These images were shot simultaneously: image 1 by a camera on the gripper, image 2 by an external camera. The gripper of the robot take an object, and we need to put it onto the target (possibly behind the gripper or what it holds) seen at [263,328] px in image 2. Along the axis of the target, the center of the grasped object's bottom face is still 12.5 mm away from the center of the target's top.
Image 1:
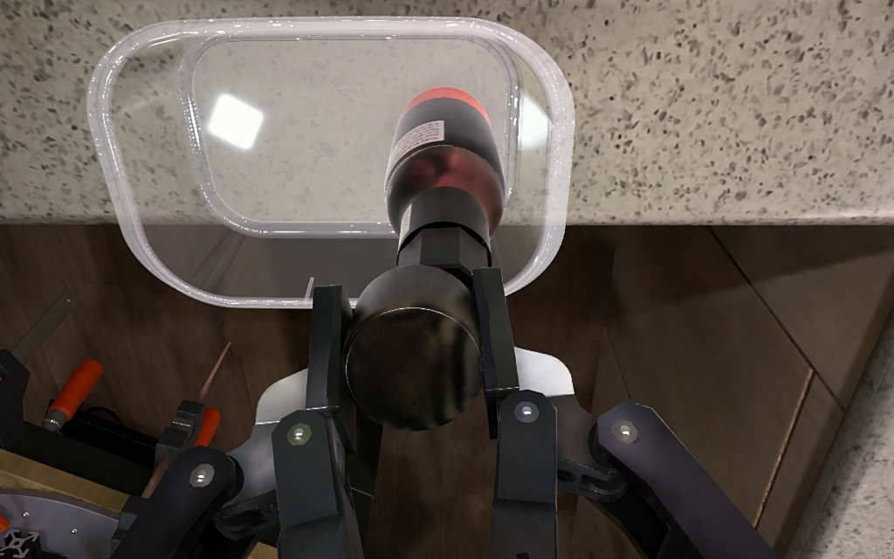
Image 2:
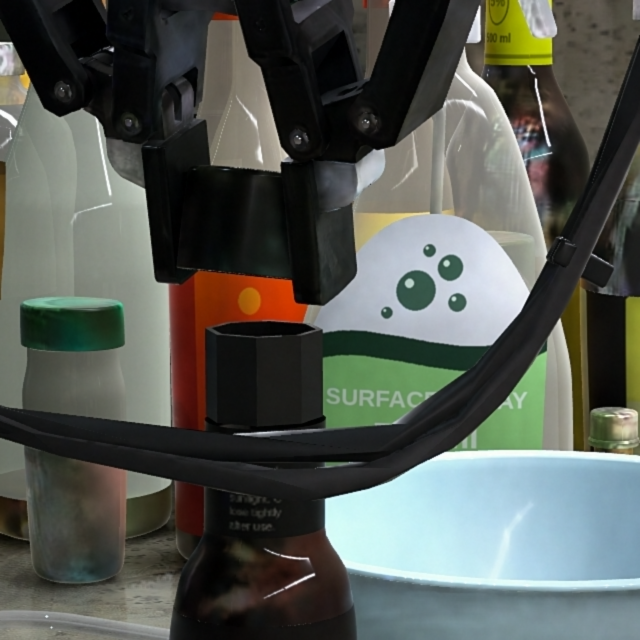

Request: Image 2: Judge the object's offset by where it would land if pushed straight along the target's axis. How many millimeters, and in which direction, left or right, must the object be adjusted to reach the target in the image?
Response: 4.6 mm, right
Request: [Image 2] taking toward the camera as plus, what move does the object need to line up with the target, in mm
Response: +5.5 mm
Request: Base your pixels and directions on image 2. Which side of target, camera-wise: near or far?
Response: Far.
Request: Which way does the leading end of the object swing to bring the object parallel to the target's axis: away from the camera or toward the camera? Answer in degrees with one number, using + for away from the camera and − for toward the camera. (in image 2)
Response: 7
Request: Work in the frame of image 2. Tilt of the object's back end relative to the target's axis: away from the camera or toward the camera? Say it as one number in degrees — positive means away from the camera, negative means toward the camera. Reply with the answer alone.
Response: 7
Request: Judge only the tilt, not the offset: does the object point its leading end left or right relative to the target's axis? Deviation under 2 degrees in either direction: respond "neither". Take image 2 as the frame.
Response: left
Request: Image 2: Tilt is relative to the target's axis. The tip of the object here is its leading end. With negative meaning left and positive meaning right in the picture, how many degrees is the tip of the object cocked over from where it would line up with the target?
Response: -7°
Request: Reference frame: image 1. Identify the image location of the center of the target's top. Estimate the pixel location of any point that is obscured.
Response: (443, 305)
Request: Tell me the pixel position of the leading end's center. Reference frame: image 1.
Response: (416, 324)
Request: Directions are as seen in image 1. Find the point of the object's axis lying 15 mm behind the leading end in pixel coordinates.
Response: (415, 350)
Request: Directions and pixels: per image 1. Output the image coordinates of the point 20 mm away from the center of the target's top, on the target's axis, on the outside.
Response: (442, 348)
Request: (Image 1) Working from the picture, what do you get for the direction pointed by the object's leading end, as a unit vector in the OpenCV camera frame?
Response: [-0.02, -0.37, 0.93]
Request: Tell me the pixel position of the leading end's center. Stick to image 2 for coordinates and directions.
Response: (244, 275)
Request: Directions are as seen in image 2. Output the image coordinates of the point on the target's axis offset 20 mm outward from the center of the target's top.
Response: (263, 247)
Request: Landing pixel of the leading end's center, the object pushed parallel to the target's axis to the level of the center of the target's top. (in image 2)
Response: (245, 325)
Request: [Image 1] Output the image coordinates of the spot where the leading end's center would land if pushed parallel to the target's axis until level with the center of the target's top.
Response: (418, 298)
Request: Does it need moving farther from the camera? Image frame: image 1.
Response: Yes.
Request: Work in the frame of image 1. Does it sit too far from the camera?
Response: No.
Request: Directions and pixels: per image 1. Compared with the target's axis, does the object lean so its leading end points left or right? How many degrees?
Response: 1 degree left
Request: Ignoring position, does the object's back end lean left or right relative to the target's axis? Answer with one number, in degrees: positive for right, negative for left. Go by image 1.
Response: 1
